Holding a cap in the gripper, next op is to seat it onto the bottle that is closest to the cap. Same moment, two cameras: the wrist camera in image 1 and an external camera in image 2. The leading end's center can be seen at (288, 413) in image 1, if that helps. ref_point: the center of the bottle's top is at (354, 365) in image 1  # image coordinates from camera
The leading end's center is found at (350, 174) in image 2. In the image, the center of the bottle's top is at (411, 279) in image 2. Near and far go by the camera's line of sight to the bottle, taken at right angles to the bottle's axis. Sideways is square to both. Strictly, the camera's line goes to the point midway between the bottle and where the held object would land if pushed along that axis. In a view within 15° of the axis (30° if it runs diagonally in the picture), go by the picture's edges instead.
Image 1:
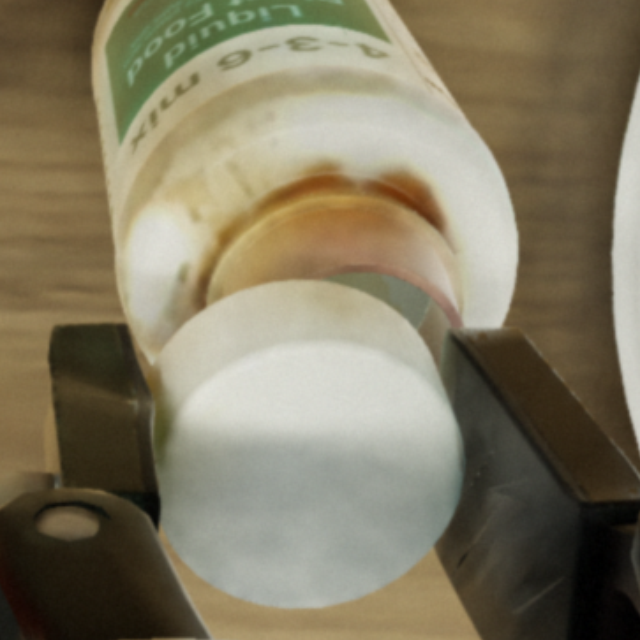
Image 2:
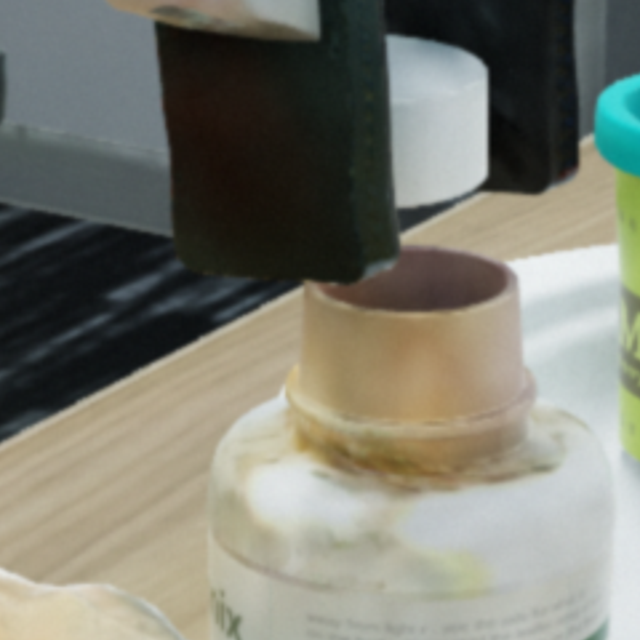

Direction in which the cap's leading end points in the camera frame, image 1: [-0.01, -0.42, 0.91]
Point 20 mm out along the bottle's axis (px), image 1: (395, 475)
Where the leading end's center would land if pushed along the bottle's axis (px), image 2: (350, 298)
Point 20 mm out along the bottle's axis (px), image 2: (413, 92)
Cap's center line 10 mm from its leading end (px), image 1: (307, 472)
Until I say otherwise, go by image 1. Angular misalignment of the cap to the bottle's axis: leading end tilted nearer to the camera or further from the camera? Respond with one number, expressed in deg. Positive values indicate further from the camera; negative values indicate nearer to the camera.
-1
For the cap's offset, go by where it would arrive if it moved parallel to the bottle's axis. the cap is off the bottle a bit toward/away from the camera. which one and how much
toward, 5.0 mm
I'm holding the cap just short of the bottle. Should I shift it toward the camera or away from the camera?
I should shift it away from the camera.
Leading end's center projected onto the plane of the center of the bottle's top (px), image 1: (268, 344)
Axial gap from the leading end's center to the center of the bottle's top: 13.2 mm
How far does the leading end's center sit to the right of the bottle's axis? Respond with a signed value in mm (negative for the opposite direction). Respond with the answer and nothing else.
-7.1
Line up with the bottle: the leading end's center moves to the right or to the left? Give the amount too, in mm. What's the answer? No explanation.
Right, 7.1 mm
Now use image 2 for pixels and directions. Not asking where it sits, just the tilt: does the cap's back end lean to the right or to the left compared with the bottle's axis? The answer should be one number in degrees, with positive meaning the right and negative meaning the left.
1
